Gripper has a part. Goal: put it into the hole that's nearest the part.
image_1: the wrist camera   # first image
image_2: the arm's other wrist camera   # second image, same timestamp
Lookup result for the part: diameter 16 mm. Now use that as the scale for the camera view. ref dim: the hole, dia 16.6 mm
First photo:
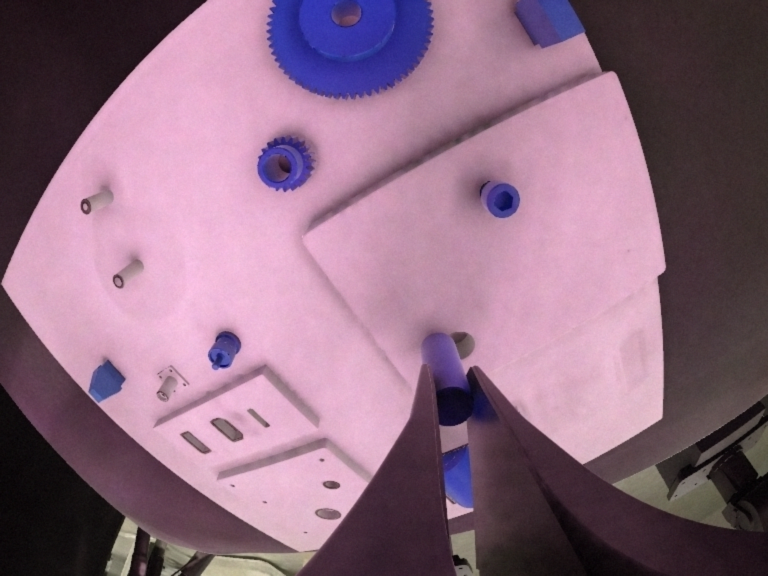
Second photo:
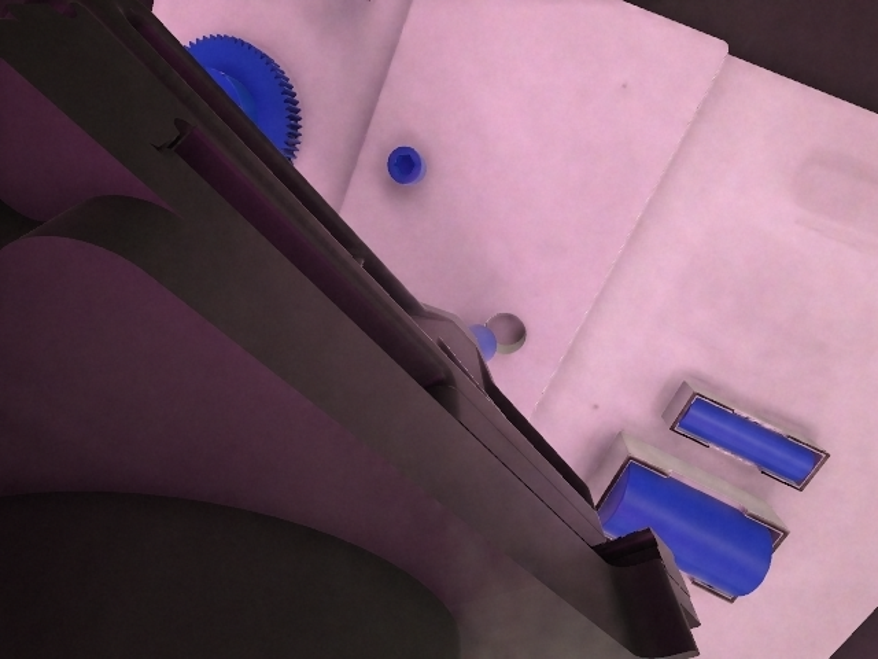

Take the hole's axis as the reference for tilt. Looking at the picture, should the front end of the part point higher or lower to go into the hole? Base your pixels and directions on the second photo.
higher
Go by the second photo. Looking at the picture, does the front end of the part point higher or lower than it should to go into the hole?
lower
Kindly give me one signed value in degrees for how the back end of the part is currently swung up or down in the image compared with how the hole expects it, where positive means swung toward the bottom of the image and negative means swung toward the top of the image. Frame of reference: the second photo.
-8°
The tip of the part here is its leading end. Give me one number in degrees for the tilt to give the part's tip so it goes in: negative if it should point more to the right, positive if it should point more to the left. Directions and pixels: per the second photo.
+10°
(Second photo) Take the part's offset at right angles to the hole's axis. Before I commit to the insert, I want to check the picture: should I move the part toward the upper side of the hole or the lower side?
Move it toward the upper side in the picture.
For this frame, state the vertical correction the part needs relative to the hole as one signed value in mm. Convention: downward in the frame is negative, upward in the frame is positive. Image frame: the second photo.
+3.5 mm
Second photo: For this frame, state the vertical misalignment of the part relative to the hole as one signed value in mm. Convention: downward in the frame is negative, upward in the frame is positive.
-3.5 mm
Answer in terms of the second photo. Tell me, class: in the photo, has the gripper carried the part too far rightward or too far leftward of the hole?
It has carried it too far leftward.
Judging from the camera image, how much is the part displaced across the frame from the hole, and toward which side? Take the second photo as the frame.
10.2 mm toward the left
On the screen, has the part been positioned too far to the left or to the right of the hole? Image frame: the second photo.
It has been positioned too far to the left.
